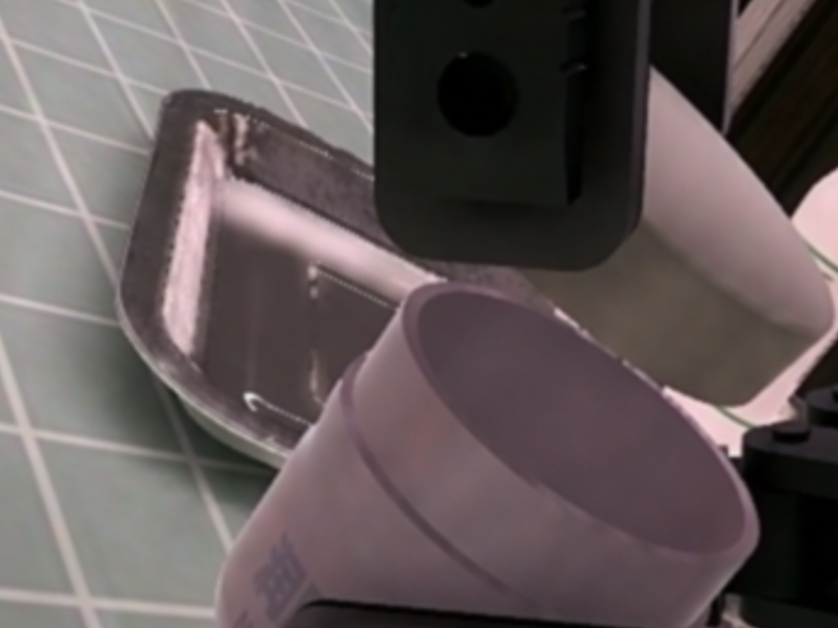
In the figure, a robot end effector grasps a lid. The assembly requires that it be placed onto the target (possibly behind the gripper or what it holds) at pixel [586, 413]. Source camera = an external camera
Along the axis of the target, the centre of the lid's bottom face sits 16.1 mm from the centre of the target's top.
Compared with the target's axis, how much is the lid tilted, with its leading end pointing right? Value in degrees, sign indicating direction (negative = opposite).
-10

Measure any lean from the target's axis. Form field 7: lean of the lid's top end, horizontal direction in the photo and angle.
Right, 10°

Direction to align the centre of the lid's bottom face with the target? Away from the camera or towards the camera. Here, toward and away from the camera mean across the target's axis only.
towards

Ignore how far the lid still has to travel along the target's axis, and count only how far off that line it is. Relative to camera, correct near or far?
Near

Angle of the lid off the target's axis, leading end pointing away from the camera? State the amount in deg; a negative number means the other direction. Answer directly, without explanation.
0

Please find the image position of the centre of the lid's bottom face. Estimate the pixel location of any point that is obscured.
[578, 214]

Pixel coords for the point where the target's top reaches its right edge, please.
[762, 537]

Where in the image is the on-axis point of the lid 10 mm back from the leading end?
[645, 146]

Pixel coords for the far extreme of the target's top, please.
[621, 352]

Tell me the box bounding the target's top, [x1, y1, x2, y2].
[400, 280, 762, 564]

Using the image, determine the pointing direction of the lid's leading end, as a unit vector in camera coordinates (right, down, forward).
[-0.66, 0.63, 0.41]

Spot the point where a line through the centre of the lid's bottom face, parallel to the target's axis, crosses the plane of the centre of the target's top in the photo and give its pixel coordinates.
[497, 334]
